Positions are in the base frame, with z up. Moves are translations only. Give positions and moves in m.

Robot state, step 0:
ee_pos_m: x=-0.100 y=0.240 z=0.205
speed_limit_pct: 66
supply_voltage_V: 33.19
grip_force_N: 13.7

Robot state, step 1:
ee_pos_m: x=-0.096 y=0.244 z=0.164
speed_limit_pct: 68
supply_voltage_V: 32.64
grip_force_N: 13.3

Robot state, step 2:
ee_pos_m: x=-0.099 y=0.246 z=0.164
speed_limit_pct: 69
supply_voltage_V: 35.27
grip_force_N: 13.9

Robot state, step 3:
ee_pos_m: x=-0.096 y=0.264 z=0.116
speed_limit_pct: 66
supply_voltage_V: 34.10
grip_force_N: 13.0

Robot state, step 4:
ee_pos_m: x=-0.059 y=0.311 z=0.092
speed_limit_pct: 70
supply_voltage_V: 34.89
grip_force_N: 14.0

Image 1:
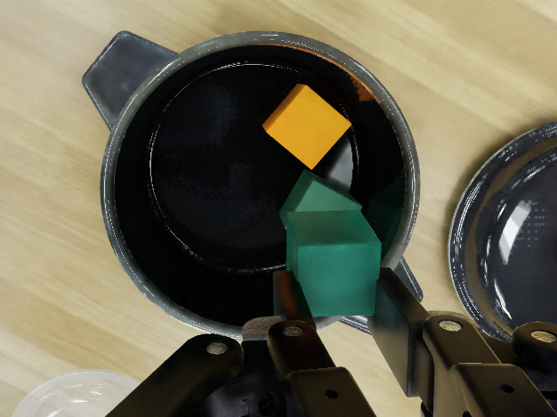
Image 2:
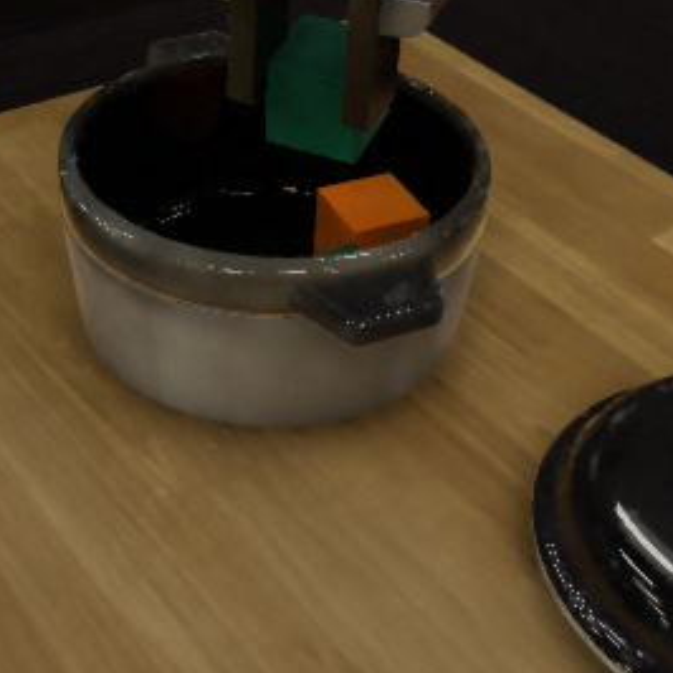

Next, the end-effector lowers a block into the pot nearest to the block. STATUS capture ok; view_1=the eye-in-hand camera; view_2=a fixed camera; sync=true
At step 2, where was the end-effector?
x=-0.099 y=0.246 z=0.164
